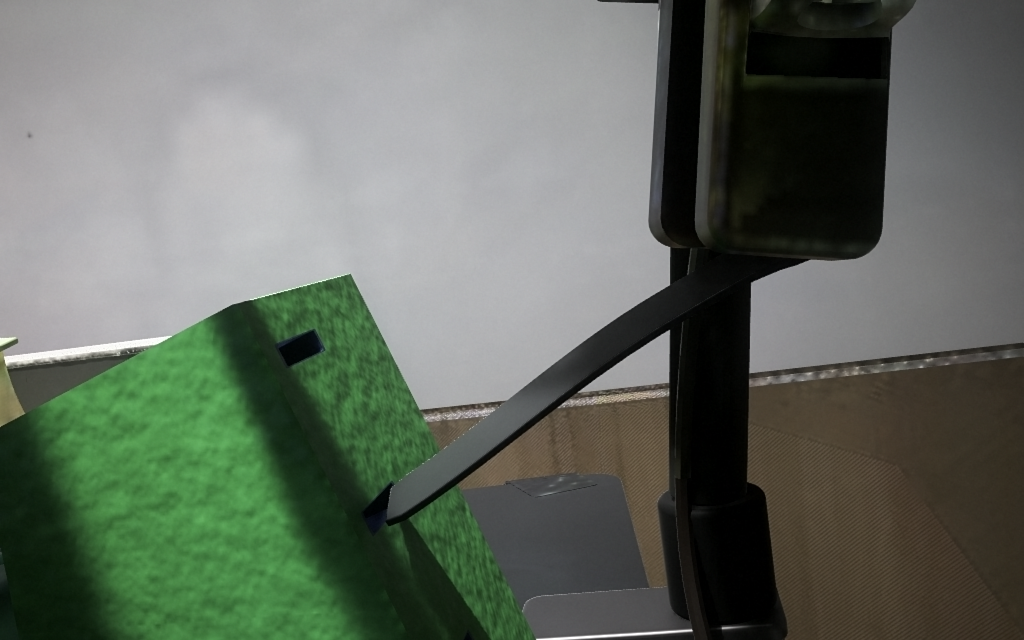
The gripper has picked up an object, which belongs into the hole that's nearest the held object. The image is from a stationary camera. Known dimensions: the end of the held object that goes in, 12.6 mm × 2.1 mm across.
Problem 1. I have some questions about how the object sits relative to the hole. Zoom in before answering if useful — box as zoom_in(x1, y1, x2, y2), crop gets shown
zoom_in(210, 290, 560, 640)
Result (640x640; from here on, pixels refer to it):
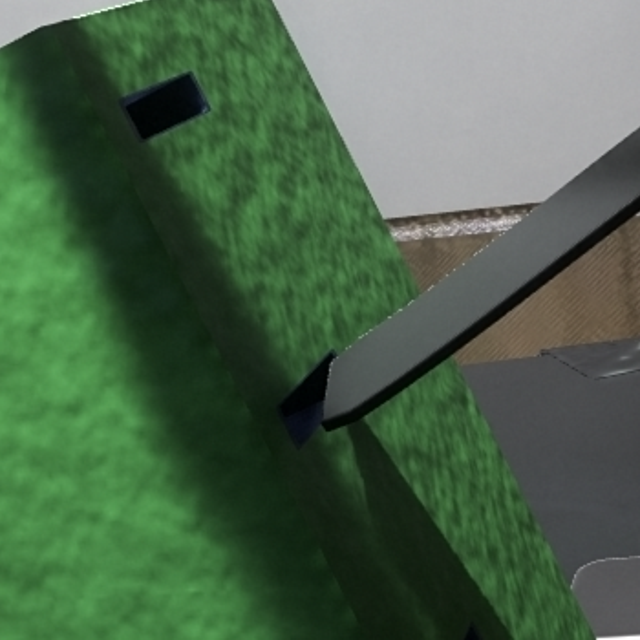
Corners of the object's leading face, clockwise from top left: (329, 359), (338, 369), (327, 438), (317, 426)
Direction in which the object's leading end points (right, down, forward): [-0.81, 0.56, 0.14]
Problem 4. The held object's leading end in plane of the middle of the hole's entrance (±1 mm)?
Yes
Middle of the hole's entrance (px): (316, 396)
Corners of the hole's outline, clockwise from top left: (331, 351), (350, 387), (299, 446), (279, 406)
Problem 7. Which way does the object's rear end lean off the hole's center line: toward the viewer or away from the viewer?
Away
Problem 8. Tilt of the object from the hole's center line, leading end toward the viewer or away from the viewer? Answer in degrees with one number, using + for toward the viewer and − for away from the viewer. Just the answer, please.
+2
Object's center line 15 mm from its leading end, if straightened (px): (489, 324)
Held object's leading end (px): (328, 397)
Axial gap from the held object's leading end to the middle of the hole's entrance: 0.9 mm
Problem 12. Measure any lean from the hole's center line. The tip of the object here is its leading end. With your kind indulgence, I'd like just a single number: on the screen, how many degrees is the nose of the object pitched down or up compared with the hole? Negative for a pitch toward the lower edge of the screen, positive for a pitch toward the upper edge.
-9°
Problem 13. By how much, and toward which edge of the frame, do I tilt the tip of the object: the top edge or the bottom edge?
9° toward the top edge
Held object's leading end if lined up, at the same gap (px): (325, 392)
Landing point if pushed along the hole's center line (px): (319, 401)
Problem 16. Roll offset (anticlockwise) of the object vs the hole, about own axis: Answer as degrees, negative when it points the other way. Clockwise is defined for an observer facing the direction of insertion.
+14
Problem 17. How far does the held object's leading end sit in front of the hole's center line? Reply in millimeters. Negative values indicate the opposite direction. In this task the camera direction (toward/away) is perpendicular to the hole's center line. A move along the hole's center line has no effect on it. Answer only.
-0.3
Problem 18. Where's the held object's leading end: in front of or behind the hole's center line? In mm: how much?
0.3 mm behind
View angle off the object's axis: 69°
